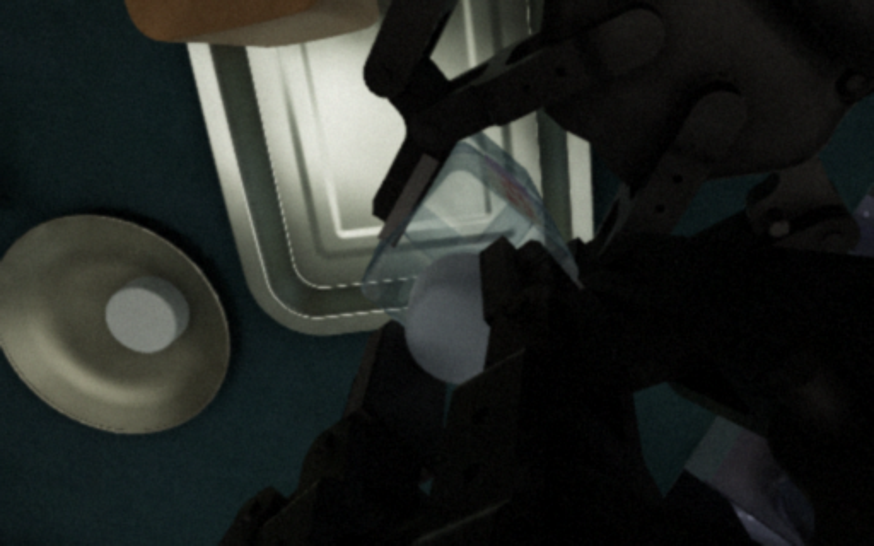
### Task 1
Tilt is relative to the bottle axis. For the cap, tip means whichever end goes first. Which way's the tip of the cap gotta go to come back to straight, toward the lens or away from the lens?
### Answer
Away
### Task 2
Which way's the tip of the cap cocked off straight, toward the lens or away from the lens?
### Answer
Toward
